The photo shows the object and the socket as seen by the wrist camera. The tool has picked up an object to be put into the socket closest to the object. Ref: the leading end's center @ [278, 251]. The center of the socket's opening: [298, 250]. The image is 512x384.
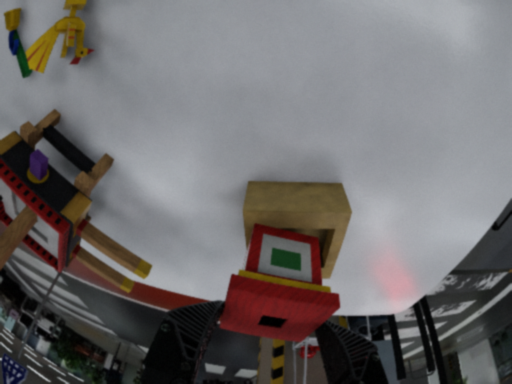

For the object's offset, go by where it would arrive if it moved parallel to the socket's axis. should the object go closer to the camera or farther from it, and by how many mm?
farther from the camera, 2.4 mm

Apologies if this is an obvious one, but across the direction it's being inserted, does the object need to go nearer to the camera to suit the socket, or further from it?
further

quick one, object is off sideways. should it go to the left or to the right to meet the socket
to the right

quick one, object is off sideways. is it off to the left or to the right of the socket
to the left

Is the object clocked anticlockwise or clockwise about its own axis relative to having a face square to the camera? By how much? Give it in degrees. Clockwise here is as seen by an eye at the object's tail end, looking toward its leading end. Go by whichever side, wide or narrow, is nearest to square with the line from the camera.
Clockwise, 13°

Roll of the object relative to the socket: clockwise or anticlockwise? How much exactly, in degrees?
Clockwise, 14°

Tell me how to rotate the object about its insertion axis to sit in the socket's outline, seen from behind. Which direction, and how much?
Counterclockwise, 14 degrees
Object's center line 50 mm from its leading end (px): [274, 300]
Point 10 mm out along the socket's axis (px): [299, 259]
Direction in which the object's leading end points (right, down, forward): [0.13, -0.56, 0.82]
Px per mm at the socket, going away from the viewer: 0.7
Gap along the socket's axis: 2.3 mm
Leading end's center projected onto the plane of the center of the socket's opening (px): [278, 249]
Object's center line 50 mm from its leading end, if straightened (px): [277, 302]
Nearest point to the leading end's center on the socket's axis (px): [298, 252]
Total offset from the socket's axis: 18.0 mm
